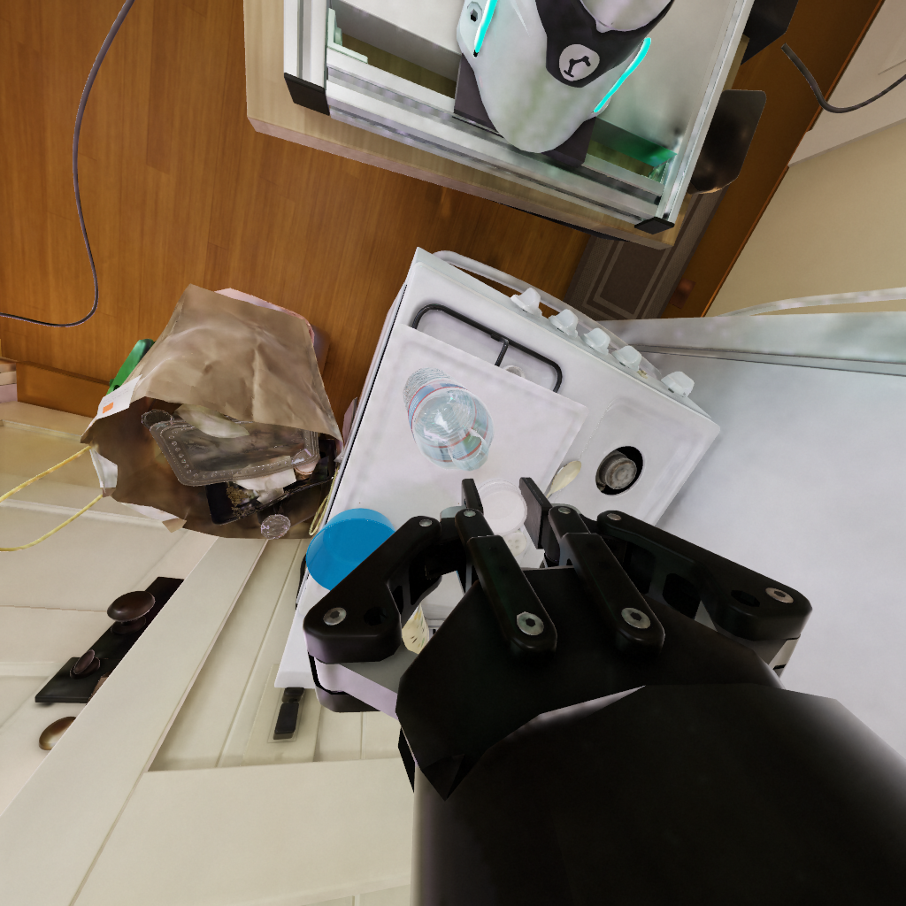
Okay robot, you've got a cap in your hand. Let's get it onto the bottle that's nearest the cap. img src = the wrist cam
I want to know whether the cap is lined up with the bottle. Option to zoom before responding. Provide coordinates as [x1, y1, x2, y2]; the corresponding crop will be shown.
[400, 390, 560, 550]
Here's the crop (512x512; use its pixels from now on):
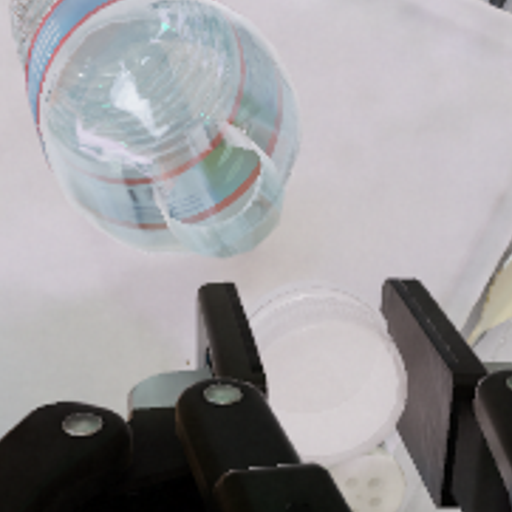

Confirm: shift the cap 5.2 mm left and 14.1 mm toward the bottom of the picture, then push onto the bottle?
Not yet. That move goes the wrong way. Swing the cap's tail end 10° right and 4° toward the bottom of the picture, pivoting on its leading end. Shift the cap 5.2 mm left and 14.1 mm toward the top of the picture. Then push it straight on.
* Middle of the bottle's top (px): (226, 204)
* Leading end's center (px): (309, 353)
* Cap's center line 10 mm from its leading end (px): (320, 381)
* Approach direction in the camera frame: [-0.22, -0.37, 0.90]
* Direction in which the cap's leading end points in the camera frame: [-0.05, -0.32, 0.95]
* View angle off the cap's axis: 29°
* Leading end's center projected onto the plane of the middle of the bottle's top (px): (249, 265)
